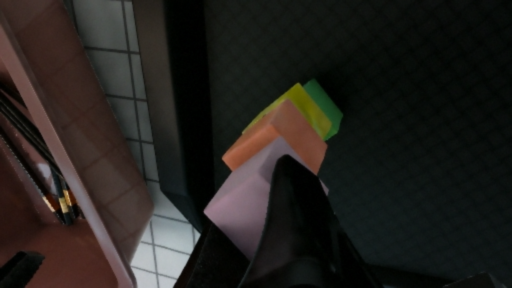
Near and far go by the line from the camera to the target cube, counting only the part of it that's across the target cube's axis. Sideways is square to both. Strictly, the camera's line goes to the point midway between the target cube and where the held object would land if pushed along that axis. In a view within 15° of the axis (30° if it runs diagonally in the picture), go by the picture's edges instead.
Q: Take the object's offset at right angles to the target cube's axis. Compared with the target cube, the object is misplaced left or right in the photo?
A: Right

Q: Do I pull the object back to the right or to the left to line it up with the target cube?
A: left

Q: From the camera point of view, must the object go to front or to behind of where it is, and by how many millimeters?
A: To front, 1 mm

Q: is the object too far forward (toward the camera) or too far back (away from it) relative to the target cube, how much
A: too far back, 1 mm
